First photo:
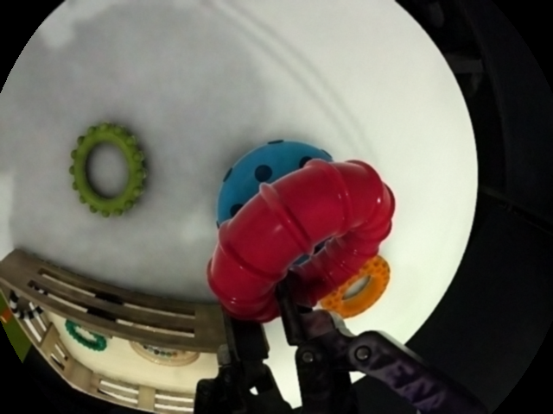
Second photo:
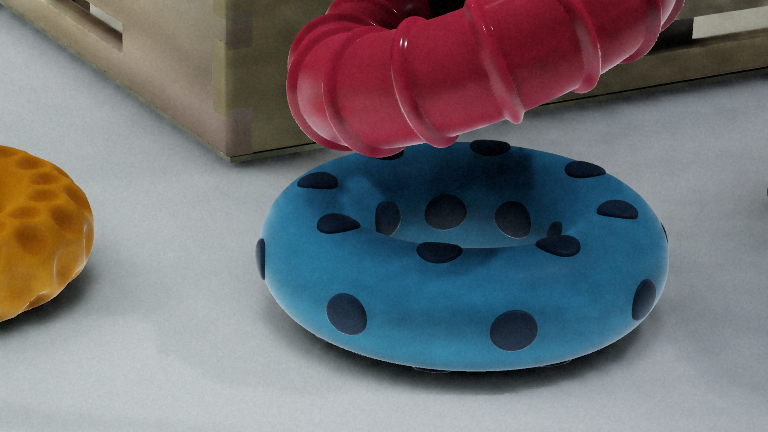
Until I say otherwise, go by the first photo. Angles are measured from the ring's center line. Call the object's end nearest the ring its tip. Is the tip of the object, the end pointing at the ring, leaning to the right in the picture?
No

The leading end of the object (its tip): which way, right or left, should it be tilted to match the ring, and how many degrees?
Right, 13°

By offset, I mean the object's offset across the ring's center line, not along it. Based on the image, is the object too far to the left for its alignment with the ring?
Yes

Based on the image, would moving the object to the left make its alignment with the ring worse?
Yes

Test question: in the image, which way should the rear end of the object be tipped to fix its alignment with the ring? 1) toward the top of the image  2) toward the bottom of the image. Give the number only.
1

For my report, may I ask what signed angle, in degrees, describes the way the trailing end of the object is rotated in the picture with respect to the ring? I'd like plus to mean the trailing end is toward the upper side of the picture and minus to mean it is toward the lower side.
-19°

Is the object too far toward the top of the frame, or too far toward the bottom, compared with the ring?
Too far toward the top

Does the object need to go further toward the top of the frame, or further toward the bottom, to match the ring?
Further toward the bottom
